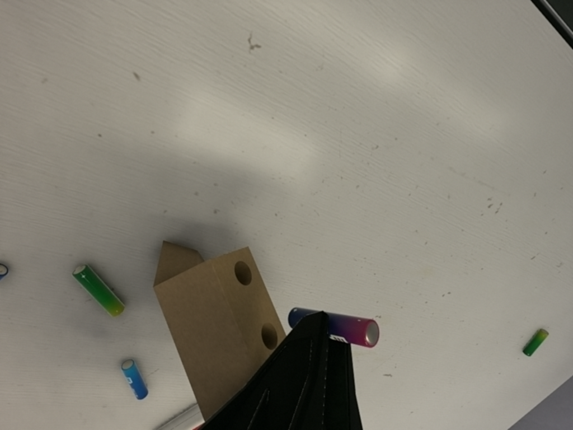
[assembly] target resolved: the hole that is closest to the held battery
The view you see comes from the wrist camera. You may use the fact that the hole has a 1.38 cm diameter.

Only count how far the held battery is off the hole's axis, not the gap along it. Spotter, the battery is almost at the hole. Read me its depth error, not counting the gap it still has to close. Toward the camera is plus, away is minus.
+6 mm
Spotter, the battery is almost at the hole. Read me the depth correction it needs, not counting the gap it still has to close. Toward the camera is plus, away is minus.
-6 mm
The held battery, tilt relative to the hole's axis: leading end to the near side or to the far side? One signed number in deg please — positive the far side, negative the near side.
+20
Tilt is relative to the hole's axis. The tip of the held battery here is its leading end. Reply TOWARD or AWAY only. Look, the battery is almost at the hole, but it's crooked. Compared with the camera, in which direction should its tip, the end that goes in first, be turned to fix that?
TOWARD
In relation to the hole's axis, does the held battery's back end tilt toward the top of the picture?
no
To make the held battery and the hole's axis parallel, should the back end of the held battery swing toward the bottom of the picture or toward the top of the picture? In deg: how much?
up, 18°
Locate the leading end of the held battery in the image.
[293, 317]
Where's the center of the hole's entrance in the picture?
[269, 335]
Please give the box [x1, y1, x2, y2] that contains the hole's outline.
[261, 322, 277, 349]
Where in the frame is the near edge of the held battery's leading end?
[285, 318]
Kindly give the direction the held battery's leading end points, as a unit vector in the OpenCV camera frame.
[-0.64, 0.13, 0.75]
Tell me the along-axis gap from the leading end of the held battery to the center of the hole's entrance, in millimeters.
21 mm
